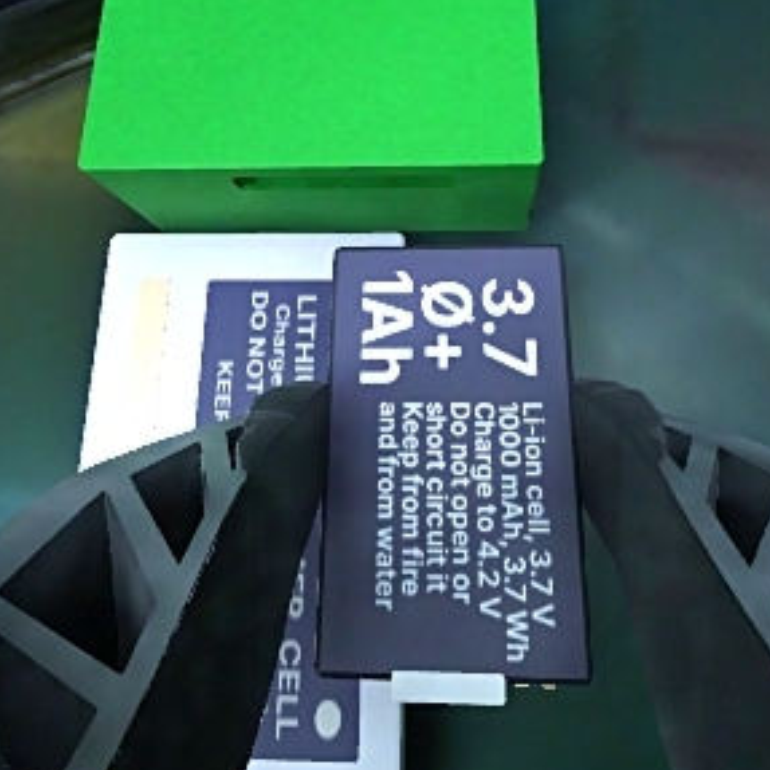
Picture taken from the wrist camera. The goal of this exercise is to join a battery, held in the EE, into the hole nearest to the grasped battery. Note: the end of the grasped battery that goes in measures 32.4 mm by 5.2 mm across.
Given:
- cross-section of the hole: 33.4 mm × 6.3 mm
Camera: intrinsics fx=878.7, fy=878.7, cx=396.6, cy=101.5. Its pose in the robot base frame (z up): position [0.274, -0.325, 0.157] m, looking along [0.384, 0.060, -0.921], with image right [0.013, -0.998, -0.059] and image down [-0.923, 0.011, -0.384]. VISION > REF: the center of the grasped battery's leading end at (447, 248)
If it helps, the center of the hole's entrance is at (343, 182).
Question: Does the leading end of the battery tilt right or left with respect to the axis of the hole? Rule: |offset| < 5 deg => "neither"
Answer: neither

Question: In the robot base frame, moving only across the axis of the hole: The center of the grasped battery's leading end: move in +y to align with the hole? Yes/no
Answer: Yes

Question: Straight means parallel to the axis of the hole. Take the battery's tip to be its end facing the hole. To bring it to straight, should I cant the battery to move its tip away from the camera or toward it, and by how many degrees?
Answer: Tip toward the camera, 3.3°

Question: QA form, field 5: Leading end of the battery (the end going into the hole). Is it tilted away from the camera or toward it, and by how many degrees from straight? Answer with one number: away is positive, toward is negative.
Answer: 3.3°
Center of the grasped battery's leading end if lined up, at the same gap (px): (340, 252)
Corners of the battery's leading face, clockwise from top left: (332, 244), (564, 241), (561, 252), (338, 255)
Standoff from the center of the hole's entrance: 11 mm

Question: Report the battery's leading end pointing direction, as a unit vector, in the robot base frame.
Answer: [1.00, 0.00, -0.06]

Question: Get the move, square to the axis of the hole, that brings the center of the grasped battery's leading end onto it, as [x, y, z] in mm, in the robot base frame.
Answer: [0.0, 15.6, -2.8]
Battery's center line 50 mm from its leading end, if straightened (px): (451, 658)

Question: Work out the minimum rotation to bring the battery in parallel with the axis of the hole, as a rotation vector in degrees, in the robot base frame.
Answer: [0, -3, 0]

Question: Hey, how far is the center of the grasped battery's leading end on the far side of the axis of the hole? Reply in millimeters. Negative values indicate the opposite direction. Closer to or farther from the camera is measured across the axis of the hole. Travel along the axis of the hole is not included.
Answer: -4

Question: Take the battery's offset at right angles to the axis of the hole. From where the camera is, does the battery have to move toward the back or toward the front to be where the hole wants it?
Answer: back

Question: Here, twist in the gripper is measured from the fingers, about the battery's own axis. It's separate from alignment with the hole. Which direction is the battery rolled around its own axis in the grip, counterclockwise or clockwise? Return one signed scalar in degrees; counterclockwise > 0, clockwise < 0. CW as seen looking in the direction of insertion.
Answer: 1.5
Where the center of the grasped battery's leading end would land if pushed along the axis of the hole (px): (447, 176)
